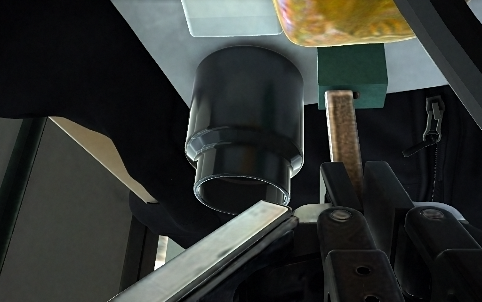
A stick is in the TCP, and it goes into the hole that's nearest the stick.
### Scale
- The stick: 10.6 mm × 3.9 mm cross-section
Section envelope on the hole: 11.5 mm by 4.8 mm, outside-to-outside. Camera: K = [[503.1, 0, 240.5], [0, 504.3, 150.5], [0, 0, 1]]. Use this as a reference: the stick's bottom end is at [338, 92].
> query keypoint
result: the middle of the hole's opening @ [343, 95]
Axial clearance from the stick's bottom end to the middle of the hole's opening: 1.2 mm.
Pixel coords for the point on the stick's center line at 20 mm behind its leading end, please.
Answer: [343, 136]
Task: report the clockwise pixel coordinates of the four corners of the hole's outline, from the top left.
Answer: [328, 92], [358, 91], [357, 99], [328, 99]
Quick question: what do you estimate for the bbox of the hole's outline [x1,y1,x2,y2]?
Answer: [328, 91, 358, 99]
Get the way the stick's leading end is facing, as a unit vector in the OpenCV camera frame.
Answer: [0.00, -0.87, 0.49]
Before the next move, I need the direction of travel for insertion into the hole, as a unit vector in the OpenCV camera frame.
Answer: [0.06, -0.86, 0.50]
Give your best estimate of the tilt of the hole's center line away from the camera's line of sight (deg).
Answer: 54°
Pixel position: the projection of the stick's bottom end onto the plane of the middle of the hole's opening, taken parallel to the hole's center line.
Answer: [338, 89]
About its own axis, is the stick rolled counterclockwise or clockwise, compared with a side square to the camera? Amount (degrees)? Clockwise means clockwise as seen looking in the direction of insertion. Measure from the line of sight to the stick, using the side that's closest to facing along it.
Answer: clockwise, 10°
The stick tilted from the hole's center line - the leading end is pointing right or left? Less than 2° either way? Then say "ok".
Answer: left
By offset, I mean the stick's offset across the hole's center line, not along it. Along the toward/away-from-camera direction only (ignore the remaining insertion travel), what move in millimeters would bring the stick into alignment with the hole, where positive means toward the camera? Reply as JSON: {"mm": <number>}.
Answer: {"mm": -4.4}
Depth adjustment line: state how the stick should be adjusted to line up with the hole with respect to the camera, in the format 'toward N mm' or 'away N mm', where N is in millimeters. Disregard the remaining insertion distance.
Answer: away 4.4 mm
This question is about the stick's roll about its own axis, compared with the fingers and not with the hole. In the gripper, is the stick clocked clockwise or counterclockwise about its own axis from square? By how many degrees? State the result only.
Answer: counterclockwise, 1°
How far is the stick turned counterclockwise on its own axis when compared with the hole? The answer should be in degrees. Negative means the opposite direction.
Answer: -4
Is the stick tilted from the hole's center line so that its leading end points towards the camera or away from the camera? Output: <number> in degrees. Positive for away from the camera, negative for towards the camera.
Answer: -2
